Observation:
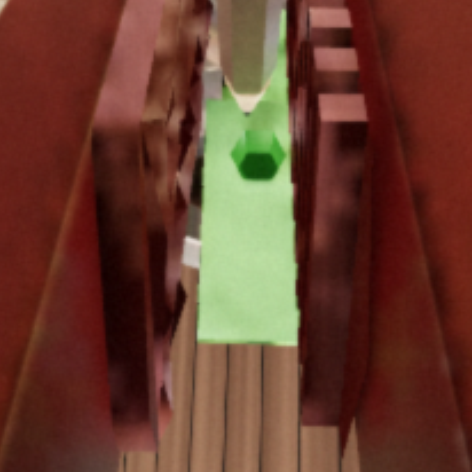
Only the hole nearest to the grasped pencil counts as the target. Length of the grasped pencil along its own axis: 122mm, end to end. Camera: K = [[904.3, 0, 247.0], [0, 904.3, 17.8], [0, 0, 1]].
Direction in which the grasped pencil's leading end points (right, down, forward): [-0.01, 0.42, 0.91]

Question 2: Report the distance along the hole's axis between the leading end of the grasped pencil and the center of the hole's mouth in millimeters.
Can't tell exactly from nearly end-on: about 0 to 10 mm. A side view would help.

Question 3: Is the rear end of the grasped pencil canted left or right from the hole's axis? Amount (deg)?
1 degree right

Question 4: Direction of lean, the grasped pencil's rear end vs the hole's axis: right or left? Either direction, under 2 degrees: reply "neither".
neither
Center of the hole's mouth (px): [258, 154]
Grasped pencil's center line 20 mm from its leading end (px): [248, 63]
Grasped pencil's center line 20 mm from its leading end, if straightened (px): [245, 88]
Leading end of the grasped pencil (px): [247, 114]

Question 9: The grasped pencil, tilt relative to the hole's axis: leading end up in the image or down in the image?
Down

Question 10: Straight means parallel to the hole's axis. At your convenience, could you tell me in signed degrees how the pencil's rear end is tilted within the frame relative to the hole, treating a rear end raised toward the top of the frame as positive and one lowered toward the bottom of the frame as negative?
+9°

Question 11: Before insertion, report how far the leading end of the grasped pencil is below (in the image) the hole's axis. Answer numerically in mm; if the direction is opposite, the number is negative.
-5.8

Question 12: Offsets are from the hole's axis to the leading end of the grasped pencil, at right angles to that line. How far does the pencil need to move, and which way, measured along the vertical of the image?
5.8 mm toward the bottom
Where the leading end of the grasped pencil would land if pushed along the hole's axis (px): [247, 115]
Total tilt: 10 degrees
